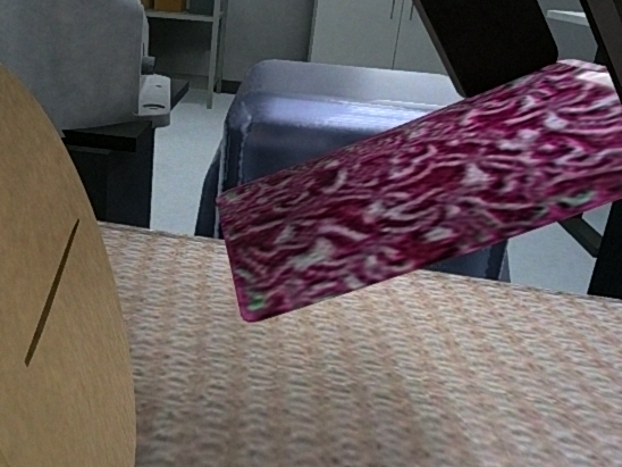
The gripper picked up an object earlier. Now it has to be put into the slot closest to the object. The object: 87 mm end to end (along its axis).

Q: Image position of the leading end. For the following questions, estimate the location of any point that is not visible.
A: [225, 246]

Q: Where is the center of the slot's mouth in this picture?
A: [58, 276]

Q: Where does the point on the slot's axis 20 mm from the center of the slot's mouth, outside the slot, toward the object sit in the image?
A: [154, 245]

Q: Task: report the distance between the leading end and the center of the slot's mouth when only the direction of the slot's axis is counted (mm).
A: 33.1 mm

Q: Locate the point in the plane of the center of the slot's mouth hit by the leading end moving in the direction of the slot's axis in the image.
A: [66, 296]

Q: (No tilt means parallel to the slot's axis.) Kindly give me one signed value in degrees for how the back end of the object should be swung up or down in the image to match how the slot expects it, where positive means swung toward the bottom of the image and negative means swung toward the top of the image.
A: +3.0°

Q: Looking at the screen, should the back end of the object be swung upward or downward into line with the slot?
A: downward

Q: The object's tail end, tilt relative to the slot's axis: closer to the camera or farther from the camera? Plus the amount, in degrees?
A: Closer, 1.2°

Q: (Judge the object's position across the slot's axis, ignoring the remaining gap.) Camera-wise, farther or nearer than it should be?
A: Farther

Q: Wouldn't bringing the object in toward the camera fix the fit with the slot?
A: Yes
